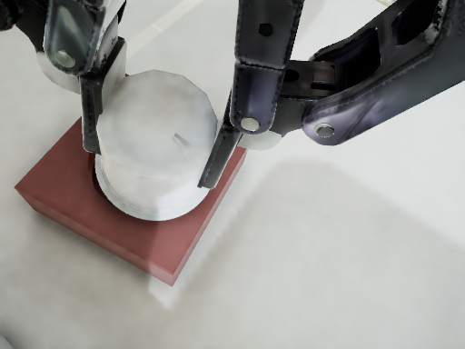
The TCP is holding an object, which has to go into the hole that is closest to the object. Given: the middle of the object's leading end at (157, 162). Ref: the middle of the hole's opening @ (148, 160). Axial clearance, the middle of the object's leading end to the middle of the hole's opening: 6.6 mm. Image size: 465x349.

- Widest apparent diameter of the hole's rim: 117 px
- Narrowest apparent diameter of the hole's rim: 99 px
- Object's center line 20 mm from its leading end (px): (158, 148)
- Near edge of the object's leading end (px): (162, 220)
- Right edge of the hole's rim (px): (204, 156)
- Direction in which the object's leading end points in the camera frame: [-0.21, 0.24, 0.95]
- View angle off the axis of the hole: 30°
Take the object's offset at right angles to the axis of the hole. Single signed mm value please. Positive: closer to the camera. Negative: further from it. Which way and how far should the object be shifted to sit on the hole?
-5.3
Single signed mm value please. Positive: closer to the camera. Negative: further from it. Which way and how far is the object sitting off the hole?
5.3
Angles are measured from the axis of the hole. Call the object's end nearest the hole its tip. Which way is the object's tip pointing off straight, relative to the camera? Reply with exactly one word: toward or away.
away
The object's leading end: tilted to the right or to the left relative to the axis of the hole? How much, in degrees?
1° left
